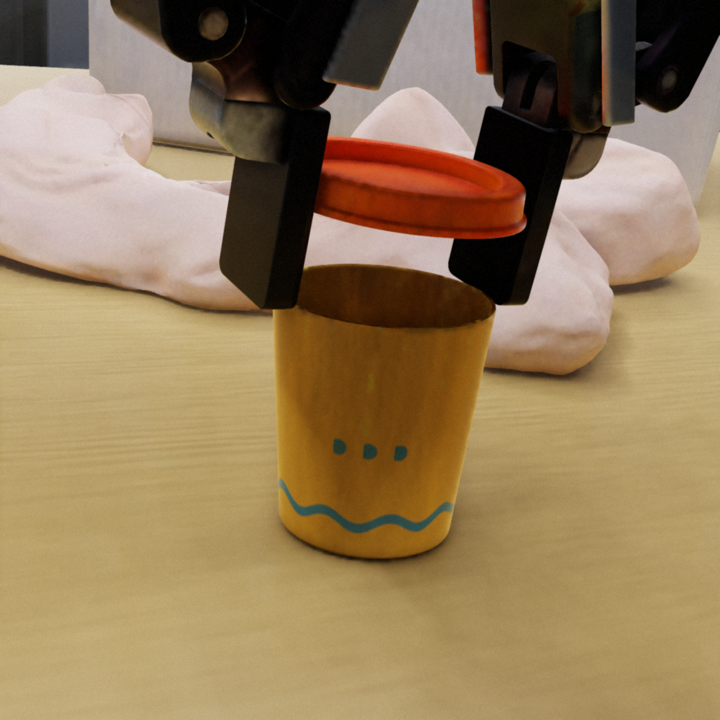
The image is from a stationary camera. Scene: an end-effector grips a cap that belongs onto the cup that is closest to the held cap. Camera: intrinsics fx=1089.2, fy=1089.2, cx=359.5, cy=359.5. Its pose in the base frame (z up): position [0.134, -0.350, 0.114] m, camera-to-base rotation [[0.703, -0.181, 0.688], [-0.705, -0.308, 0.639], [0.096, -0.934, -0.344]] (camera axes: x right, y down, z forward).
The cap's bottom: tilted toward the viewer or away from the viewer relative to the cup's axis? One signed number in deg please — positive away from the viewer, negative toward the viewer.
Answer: 1
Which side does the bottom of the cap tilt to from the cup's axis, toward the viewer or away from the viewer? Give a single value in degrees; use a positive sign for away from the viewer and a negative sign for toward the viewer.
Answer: 1
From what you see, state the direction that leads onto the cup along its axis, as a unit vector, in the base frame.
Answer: [0.00, 0.00, -1.00]
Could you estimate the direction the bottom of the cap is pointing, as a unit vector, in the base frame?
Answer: [-0.02, 0.06, -1.00]
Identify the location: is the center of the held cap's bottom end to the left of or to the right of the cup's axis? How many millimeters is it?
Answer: left, 0.1 mm
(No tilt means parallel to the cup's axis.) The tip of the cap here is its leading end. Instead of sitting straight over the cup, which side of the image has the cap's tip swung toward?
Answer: Left
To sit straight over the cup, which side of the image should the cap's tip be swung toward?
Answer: Right
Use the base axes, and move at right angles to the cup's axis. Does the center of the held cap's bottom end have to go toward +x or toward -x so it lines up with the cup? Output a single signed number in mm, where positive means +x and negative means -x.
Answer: -0.1
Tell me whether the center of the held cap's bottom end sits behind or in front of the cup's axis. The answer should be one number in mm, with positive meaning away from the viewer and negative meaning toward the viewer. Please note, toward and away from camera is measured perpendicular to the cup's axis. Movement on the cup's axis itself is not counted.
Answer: 0.3
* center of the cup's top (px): (384, 293)
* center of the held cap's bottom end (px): (394, 202)
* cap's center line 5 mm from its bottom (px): (398, 177)
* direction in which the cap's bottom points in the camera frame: [-0.15, 0.92, 0.37]
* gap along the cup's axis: 19.1 mm
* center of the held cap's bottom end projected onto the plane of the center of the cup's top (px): (384, 293)
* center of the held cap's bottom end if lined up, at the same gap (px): (394, 202)
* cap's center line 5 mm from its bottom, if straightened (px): (396, 177)
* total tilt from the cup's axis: 3°
